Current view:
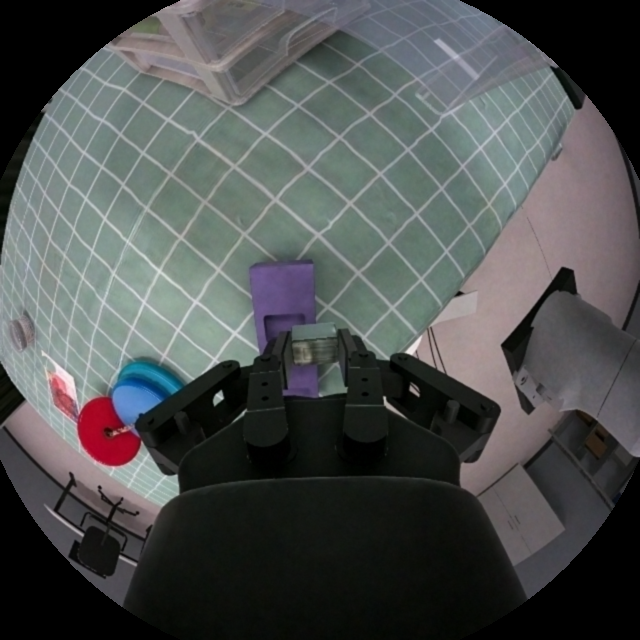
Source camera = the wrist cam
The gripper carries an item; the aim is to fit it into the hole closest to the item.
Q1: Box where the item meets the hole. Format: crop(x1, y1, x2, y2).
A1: crop(210, 250, 380, 420)
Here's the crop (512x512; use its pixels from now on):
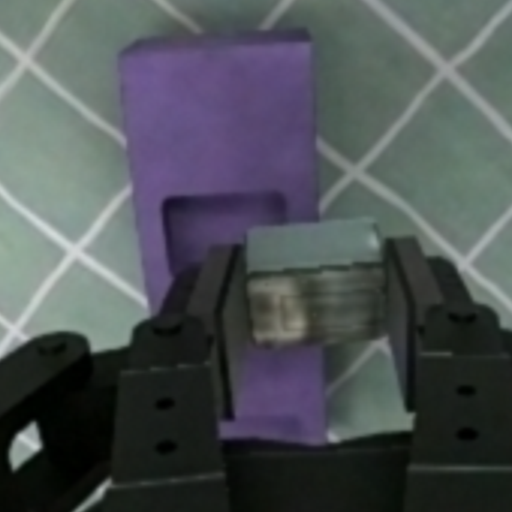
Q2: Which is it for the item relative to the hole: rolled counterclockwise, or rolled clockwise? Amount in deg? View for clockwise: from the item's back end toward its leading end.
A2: counterclockwise, 2°
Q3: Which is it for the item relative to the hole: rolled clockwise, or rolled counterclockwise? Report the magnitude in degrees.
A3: counterclockwise, 2°
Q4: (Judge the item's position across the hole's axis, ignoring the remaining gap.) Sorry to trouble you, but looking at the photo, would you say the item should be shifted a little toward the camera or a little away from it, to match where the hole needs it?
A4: away
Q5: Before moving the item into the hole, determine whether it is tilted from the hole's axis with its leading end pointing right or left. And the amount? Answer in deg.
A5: 0°
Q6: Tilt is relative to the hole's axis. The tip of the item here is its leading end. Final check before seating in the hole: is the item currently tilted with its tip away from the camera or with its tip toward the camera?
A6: It is tilted with its tip 11° toward the camera.
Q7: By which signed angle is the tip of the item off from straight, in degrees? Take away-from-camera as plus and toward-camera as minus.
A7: -11°
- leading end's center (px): (312, 259)
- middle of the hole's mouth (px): (226, 236)
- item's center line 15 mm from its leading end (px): (316, 299)
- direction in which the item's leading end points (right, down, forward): [-0.08, -0.53, 0.84]
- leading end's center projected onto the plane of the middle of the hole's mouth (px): (308, 227)
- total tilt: 11°
